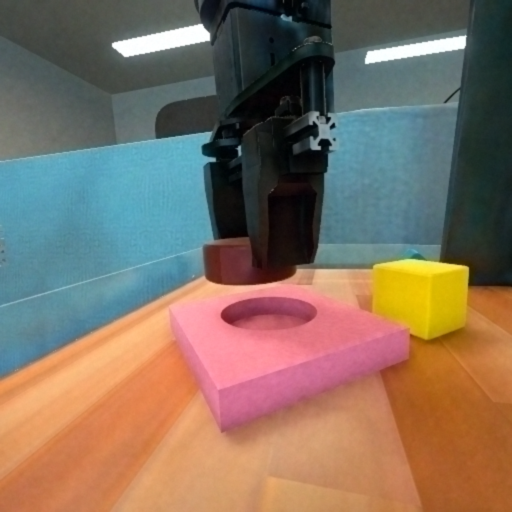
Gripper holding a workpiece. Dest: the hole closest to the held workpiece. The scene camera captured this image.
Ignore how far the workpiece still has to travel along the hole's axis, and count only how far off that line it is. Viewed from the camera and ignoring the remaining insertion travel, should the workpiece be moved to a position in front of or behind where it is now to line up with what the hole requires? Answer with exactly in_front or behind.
in_front
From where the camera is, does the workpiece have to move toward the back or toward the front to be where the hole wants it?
front
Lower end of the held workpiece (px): (250, 275)
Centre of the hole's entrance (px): (268, 310)
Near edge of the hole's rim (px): (271, 330)
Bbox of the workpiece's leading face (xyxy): [205, 267, 296, 286]
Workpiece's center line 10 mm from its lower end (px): (249, 254)
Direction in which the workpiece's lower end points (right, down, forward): [0.06, 0.99, 0.14]
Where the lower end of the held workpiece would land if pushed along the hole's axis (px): (252, 309)
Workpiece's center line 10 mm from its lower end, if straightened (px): (249, 254)
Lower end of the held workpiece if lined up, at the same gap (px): (267, 276)
